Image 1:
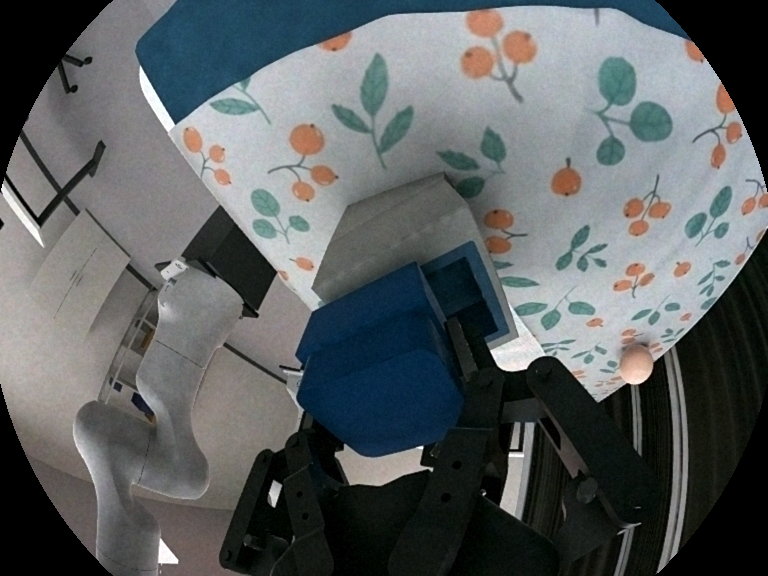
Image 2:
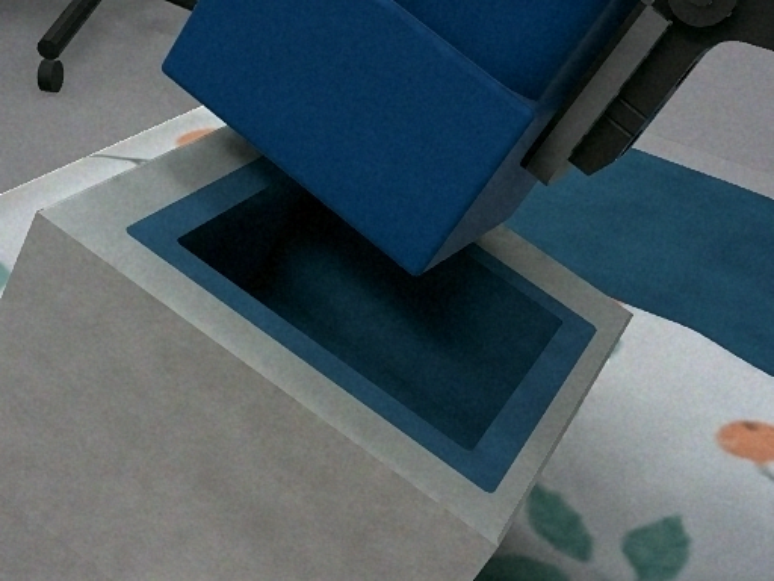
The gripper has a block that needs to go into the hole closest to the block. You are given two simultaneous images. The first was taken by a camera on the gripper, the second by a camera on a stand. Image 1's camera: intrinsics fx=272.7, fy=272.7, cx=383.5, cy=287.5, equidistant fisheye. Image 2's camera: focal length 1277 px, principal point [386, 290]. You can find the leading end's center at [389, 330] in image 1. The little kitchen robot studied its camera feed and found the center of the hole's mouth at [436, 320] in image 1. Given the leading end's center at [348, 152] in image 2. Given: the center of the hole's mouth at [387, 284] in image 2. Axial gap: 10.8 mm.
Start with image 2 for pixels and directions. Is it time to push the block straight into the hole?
No. Tilt the block's rear end 4.5° to the left and 5.4° toward the viewer, pivoting on its leading end. Turn it 2.7° anticlockwise, as seen from its rear end. Shift the block 20.0 mm to the right and 21.3 mm toward the viewer. Then push it straight in.
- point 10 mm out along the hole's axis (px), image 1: [439, 331]
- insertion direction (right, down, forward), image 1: [0.00, -0.57, 0.82]
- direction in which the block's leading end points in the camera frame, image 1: [0.00, -0.46, 0.89]
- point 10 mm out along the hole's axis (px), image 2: [411, 245]
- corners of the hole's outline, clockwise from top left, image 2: [174, 240], [323, 154], [564, 321], [470, 453]
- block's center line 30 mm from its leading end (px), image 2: [428, 31]
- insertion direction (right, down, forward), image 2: [-0.45, 0.75, 0.48]
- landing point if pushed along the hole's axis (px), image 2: [325, 193]
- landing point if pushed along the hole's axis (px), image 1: [388, 318]
